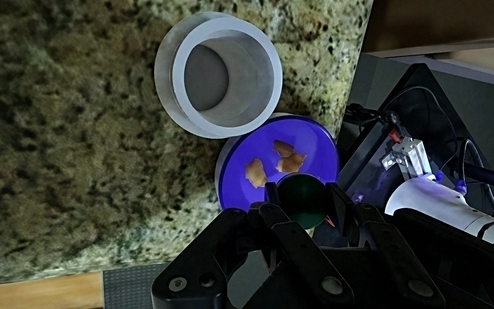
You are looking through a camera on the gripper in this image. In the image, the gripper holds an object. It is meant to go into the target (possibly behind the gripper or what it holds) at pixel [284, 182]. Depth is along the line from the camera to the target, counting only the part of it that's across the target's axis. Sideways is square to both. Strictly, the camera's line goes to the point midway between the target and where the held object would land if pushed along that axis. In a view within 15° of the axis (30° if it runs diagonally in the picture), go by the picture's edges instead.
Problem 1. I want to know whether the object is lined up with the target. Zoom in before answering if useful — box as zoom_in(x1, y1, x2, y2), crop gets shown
zoom_in(140, 20, 390, 270)
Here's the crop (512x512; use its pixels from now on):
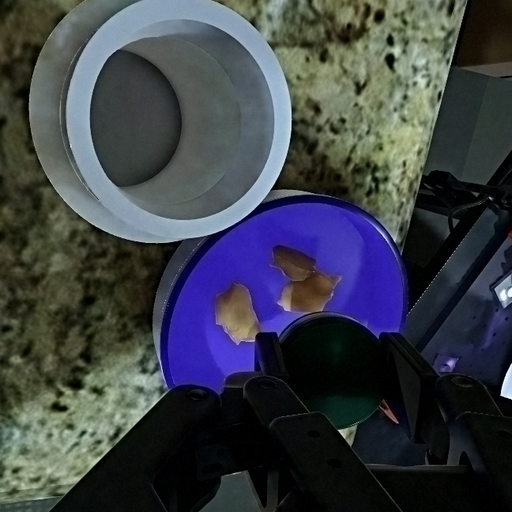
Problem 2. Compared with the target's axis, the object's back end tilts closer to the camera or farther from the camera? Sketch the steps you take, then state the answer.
Leading end at (324, 364)
10 mm back along its center line: (330, 371)
If it were straight, that would be at (338, 378)
The difference has a component of 8.8 px closer to the camera
At about 2.15 px/mm, that's 8.8 / 2.15 = 4.1 mm
Its back end leans asin(4.1 / 10) = 24° that way, so its leading end points farther from the camera
So: closer
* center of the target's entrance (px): (295, 332)
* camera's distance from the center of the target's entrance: 19.6 cm
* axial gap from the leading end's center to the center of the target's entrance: 26.6 mm
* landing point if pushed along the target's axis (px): (291, 333)
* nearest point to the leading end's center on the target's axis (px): (328, 362)
